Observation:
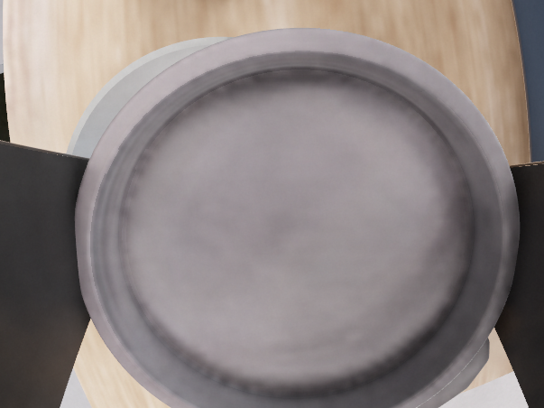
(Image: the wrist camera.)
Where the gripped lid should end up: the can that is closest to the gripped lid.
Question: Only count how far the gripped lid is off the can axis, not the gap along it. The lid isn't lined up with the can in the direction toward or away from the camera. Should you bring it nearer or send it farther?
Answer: Nearer
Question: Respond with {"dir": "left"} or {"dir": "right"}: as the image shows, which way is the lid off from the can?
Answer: {"dir": "right"}
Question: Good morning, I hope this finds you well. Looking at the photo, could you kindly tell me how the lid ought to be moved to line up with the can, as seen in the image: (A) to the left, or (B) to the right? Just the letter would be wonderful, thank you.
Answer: A
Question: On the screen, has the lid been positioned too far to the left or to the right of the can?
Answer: It has been positioned too far to the right.
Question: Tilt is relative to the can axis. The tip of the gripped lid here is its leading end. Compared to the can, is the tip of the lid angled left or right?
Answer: Right.
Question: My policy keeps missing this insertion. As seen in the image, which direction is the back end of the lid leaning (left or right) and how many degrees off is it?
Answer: Left, 3 degrees
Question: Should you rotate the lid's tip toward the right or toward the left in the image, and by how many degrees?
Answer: Toward the left, 3°
